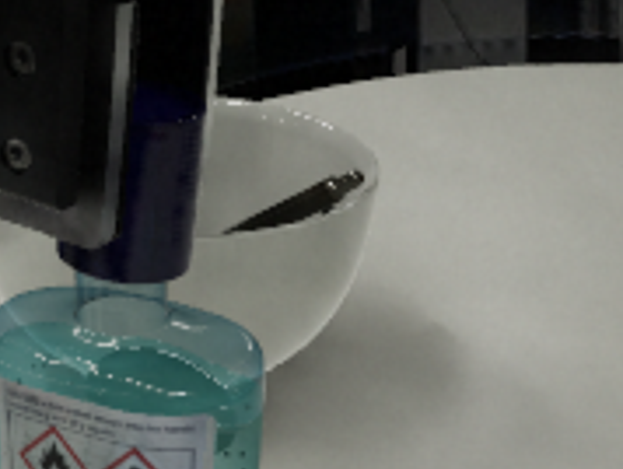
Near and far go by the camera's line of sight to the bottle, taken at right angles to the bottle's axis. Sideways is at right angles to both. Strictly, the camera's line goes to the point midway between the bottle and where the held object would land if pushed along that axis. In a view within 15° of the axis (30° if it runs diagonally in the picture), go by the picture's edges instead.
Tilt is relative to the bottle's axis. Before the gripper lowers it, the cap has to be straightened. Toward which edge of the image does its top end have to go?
Left
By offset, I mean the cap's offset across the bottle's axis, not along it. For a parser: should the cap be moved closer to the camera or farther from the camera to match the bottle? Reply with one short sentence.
It should be moved closer to the camera.
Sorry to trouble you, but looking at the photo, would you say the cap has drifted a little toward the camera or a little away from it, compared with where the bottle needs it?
away
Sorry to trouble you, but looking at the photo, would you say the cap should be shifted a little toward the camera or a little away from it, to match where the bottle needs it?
toward
